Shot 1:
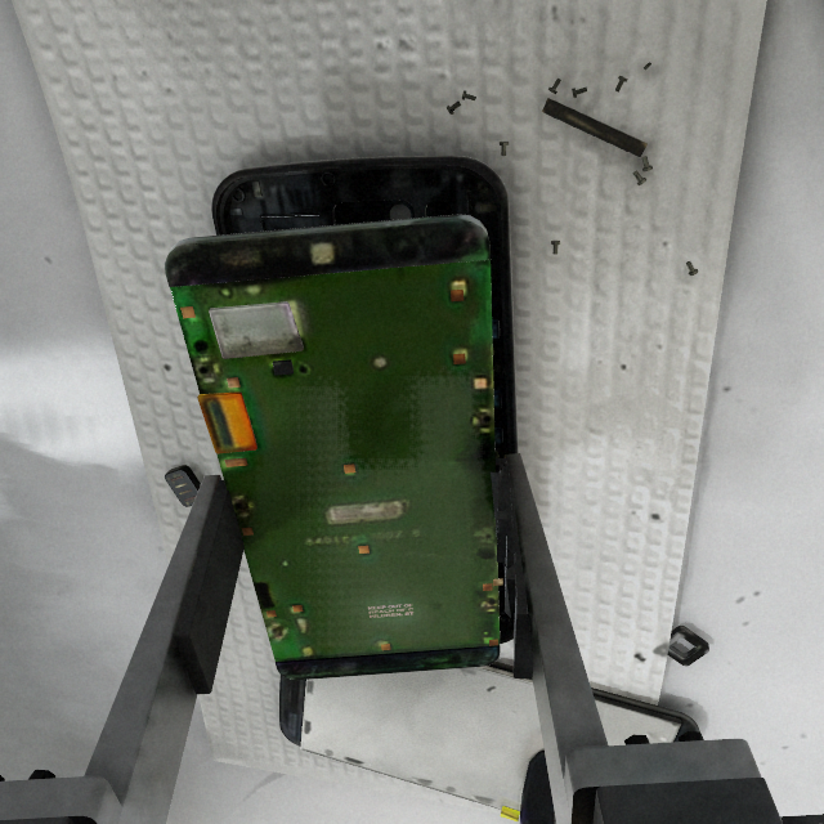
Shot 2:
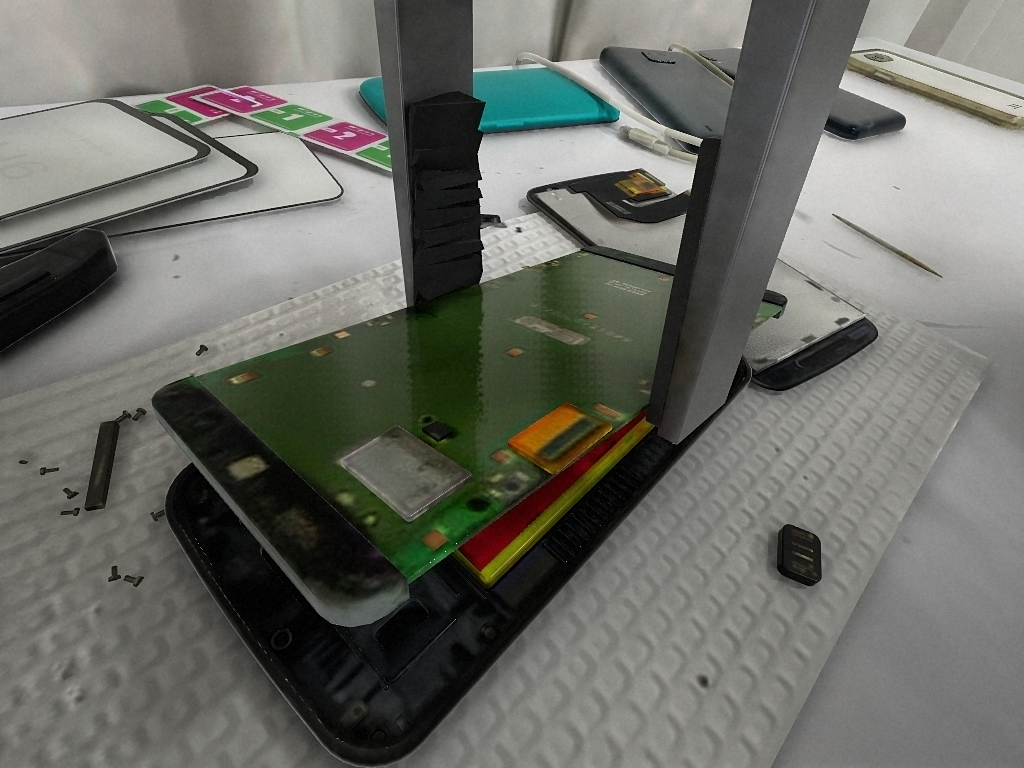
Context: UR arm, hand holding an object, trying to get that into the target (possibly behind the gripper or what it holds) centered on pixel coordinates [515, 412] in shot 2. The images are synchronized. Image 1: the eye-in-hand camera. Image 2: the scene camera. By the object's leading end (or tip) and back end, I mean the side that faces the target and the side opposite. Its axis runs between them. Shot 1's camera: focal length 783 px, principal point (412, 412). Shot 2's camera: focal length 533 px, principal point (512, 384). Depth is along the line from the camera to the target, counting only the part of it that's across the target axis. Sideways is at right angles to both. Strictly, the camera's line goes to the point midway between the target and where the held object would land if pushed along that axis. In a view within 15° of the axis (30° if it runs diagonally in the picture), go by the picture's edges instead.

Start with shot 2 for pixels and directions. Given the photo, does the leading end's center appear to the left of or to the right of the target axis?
right
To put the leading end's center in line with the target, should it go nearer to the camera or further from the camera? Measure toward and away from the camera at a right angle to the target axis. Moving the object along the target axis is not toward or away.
nearer
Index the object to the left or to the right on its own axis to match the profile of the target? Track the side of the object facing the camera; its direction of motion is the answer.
right
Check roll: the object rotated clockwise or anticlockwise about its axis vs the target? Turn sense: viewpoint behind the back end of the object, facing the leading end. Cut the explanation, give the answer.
clockwise
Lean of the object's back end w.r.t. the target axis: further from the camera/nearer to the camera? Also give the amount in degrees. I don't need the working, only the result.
further, 14°
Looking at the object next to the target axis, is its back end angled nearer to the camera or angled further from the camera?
further
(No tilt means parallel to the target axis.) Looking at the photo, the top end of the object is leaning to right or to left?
left
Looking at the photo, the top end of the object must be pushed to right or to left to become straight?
right
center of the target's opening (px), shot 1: (381, 438)
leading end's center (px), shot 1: (363, 487)
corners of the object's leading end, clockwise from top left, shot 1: (162, 239), (487, 211), (499, 654), (281, 670)
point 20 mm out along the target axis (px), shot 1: (359, 480)
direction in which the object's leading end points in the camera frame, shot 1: [-0.03, -0.57, 0.82]
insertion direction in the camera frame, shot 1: [0.23, -0.47, 0.85]
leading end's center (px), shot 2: (534, 350)
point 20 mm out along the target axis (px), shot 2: (527, 352)
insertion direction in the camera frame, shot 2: [-0.13, 0.69, 0.71]
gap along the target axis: 18.7 mm
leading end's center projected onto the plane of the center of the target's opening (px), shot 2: (522, 406)
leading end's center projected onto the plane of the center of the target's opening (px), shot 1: (383, 447)
